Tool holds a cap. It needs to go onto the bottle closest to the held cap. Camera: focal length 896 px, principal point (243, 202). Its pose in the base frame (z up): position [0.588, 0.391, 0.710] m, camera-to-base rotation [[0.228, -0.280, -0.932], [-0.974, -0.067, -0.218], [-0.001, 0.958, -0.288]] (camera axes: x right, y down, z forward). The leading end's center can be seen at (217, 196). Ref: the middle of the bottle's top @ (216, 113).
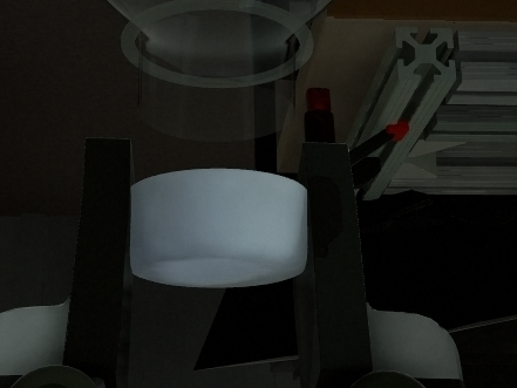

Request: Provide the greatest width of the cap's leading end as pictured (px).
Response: 188

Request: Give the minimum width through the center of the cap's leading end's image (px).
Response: 53

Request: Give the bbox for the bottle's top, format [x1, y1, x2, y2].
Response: [137, 80, 295, 142]

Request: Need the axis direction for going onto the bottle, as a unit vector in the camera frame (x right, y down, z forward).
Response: [0.00, -0.96, 0.29]

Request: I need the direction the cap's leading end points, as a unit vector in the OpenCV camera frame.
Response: [-0.01, -0.96, 0.28]

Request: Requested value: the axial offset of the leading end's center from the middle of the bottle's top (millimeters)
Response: 8.5

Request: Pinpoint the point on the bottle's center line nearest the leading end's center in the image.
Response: (216, 170)

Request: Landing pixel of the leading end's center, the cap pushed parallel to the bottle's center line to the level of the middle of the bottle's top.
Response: (217, 144)

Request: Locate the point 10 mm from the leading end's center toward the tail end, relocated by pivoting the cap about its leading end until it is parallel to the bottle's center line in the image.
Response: (216, 261)

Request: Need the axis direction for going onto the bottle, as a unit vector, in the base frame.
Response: [0.00, 0.00, -1.00]

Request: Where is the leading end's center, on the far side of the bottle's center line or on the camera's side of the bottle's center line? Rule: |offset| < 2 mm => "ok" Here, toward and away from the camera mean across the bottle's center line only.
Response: far side

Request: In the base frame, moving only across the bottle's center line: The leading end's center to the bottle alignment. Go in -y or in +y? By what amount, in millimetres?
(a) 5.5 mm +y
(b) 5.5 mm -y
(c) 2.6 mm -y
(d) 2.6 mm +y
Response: d

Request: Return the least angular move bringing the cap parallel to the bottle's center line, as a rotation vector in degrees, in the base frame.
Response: [-1, 0, 0]

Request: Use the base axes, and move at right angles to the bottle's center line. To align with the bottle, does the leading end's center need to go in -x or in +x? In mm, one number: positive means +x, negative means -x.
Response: 12.0

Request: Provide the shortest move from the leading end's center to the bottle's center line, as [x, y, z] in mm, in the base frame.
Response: [12.0, 2.6, 0.0]

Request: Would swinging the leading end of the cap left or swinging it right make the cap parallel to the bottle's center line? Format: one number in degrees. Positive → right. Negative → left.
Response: 0.7

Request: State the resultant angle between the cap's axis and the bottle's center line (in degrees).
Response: 1.0

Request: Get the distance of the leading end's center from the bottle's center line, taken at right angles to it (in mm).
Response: 12.3
